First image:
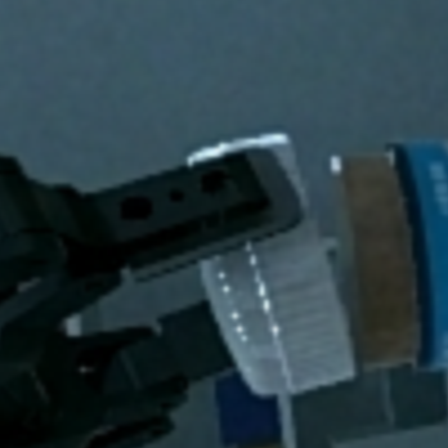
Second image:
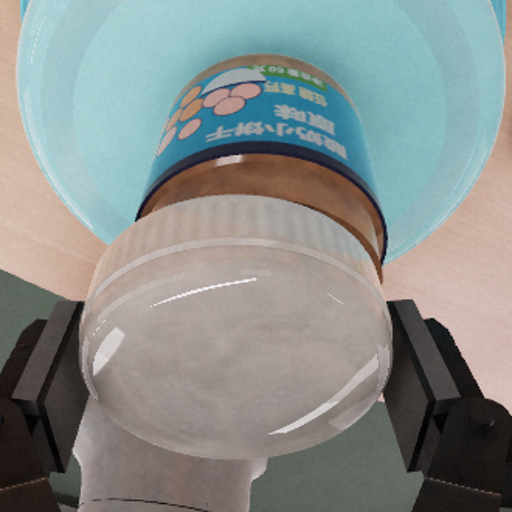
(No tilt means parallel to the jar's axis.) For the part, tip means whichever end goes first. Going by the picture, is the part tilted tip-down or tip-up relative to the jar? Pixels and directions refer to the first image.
tip-up
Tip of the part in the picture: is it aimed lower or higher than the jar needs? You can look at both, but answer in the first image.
higher
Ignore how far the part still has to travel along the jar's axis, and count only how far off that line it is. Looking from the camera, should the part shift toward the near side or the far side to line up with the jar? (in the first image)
Far side
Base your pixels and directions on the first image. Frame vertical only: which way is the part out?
Toward the top
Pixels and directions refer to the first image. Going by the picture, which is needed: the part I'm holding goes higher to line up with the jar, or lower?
lower
